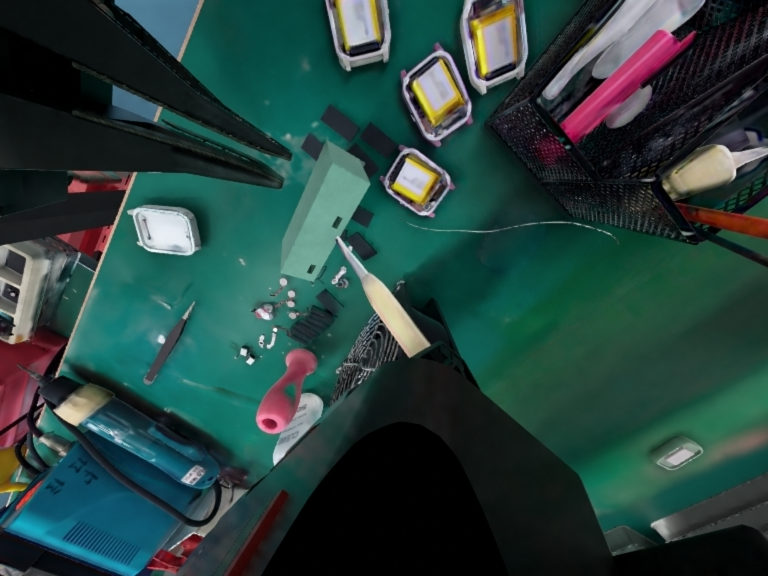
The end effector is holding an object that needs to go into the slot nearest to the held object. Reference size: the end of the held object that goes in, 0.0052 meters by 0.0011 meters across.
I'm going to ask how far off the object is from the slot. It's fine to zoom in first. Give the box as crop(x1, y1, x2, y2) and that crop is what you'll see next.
crop(290, 190, 390, 290)
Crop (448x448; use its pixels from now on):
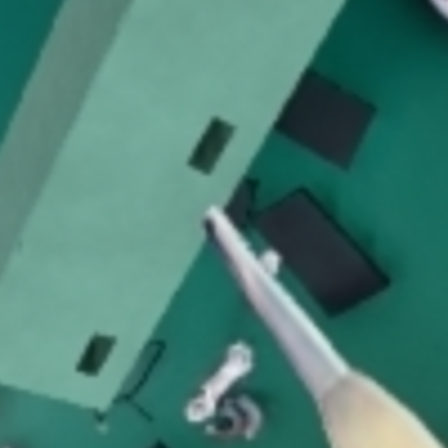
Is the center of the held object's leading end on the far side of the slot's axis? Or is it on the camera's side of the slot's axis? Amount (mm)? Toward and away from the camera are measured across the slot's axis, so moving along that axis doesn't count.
far side, 6.4 mm
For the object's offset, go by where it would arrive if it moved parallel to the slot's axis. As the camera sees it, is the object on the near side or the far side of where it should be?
the far side
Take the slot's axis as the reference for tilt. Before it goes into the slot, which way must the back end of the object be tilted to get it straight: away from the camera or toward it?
The back end must be tilted 12° toward the camera.
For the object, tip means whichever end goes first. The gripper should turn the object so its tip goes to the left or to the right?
So the tip goes to the right.
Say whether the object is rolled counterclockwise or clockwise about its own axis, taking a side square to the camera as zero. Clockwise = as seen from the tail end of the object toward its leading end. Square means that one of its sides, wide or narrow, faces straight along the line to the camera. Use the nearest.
counterclockwise
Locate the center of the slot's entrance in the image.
[211, 146]
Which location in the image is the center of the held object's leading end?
[208, 215]
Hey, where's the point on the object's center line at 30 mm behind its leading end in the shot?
[335, 387]
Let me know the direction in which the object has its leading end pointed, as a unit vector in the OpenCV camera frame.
[-0.54, -0.71, 0.44]
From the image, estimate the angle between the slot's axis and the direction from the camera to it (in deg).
31°
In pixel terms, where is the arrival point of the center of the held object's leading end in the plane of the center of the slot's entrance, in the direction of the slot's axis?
[204, 194]
